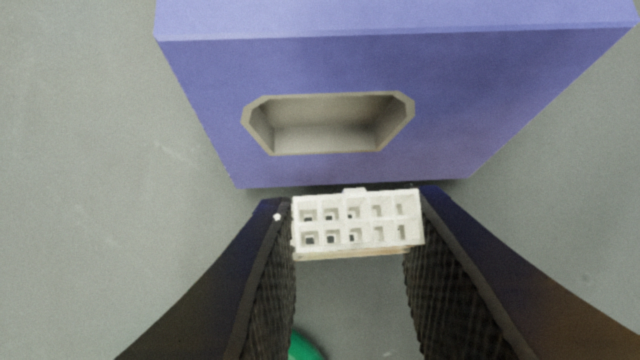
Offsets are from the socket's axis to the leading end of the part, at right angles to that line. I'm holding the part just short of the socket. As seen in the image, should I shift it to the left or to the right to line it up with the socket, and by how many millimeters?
To the left, 3.2 mm
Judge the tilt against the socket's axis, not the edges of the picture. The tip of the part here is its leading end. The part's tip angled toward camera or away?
toward
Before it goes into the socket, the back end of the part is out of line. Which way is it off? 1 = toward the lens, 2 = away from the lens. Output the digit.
2
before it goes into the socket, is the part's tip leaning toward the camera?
yes
